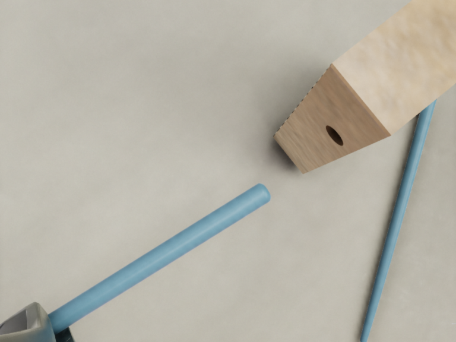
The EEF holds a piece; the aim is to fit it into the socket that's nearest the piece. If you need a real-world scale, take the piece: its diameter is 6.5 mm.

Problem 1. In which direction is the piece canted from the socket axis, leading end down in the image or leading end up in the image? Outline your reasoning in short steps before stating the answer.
Leading end at (266,190)
50 mm back along its center line: (124,279)
If it were straight, that would be at (135,295)
The difference has a component of 19.7 px up in the image
At about 3.39 px/mm, that's 19.7 / 3.39 = 5.8 mm
Its back end leans asin(5.8 / 50) = 7° that way, so its leading end points down in the image
Answer: down
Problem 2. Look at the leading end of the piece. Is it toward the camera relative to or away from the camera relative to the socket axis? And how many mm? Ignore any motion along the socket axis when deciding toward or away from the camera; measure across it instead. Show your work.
Leading end at (266,190), socket at (334,135)
Gap along the axis ≈ 29.3 mm
Pushed straight in, it lands at (340,131)
Its miss has a component of 6.8 px toward the camera
Scale that way ≈ 0.99 px/mm
Offset = 6.8 / 0.99 = 6.9 mm
Answer: toward, 6.9 mm
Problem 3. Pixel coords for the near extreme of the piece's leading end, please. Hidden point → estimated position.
(268,189)
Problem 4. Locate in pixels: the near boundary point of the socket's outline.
(337,133)
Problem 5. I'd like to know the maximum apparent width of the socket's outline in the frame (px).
26 px
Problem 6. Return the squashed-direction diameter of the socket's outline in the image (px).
8 px
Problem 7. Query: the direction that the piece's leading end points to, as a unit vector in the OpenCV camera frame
[0.85, -0.52, 0.09]
